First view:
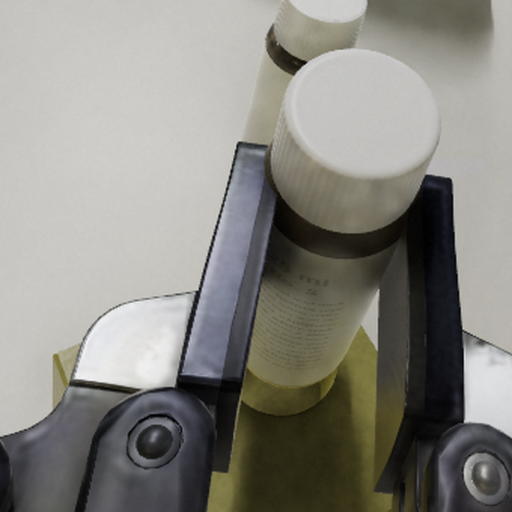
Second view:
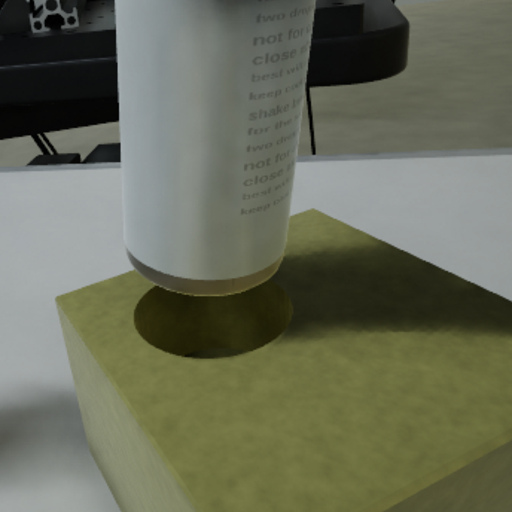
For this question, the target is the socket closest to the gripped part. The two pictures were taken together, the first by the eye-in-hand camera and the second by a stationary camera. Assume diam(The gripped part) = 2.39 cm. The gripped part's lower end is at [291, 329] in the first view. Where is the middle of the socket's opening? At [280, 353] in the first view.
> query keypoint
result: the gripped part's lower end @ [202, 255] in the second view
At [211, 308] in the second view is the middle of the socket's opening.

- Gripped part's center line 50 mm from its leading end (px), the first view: [330, 211]
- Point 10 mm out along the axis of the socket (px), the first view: [290, 330]
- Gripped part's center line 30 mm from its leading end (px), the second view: [210, 57]
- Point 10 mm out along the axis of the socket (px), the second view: [205, 253]
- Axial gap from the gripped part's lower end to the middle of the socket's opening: 9.6 mm
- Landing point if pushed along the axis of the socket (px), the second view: [208, 307]
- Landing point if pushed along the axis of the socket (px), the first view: [282, 351]
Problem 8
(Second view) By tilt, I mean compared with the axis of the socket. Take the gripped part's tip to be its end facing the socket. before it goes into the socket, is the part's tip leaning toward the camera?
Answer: no
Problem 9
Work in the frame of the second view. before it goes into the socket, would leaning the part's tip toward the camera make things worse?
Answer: no
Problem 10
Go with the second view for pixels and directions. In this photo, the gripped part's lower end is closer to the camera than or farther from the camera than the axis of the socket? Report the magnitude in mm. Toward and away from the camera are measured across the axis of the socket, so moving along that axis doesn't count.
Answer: Farther, 0.4 mm
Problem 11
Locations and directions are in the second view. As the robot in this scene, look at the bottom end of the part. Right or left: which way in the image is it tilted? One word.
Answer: left
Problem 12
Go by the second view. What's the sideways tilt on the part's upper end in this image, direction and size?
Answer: Right, 6.7°
